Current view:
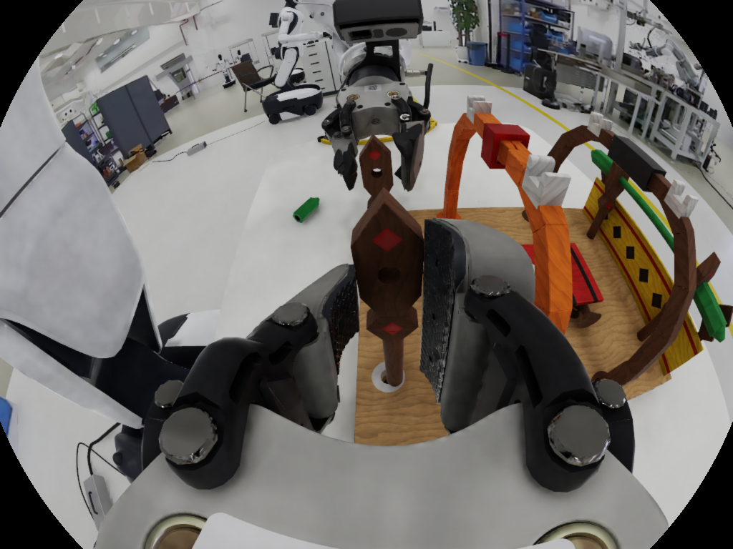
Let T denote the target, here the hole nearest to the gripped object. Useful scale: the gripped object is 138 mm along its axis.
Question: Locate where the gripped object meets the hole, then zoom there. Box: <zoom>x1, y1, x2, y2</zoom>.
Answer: <zoom>330, 350, 430, 450</zoom>
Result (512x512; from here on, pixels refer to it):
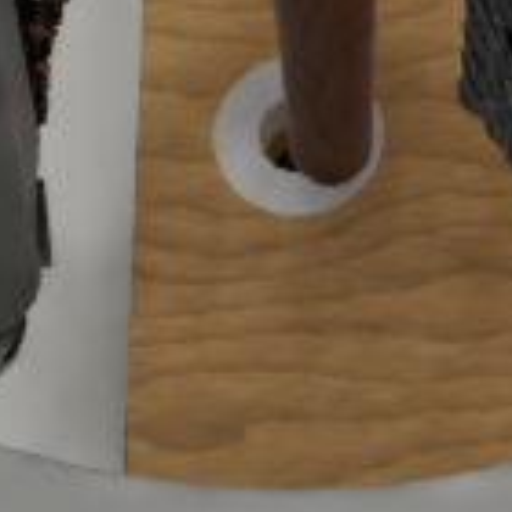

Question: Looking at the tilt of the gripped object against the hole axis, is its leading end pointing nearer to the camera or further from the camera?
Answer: nearer

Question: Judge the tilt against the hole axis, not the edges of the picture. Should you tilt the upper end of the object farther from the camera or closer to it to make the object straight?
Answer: closer

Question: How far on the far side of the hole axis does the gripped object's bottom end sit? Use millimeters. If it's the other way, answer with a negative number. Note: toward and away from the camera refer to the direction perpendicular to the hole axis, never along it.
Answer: -6.3

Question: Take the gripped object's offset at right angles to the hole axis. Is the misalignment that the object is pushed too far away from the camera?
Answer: No

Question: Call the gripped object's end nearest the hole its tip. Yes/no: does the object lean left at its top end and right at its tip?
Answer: no
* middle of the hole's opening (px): (298, 134)
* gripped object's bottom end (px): (331, 157)
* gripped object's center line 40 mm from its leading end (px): (325, 20)
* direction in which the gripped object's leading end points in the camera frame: [0.10, 0.71, 0.70]
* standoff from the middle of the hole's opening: 7.2 mm
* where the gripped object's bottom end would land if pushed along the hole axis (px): (333, 171)
